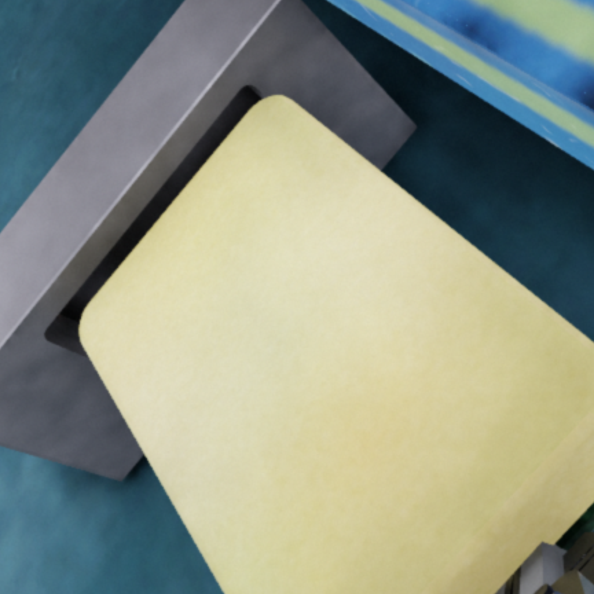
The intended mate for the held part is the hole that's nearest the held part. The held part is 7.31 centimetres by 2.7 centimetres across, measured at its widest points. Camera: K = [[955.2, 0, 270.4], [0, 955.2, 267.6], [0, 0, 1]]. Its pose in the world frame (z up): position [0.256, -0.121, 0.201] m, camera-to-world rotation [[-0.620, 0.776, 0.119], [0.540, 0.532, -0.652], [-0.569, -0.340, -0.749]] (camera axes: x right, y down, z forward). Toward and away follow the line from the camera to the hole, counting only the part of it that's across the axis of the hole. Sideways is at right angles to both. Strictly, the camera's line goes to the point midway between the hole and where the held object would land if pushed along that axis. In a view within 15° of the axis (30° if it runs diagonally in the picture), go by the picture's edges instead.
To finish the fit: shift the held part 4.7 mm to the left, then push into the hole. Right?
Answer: Not yet. Tilt the held part's rear end 2° to the right and 5° away from the viewer, pivoting on its leading end. Then make that move, and guide it straight in.

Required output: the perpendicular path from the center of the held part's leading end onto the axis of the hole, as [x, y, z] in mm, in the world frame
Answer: [4.6, 0.0, 0.6]

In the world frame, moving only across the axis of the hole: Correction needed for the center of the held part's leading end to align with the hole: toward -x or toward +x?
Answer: +x

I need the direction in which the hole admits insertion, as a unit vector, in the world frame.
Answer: [0.00, -1.00, 0.00]

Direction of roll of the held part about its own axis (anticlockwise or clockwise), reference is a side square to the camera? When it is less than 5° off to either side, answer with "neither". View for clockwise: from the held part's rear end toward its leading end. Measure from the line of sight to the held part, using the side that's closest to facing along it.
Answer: anticlockwise
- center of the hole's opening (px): (182, 236)
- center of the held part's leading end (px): (203, 230)
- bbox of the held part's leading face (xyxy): [75, 92, 325, 352]
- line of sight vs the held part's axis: 40°
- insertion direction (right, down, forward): [-0.54, -0.53, 0.65]
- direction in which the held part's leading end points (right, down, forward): [-0.47, -0.52, 0.72]
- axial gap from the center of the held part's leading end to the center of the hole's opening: 3.6 mm
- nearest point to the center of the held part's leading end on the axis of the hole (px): (190, 244)
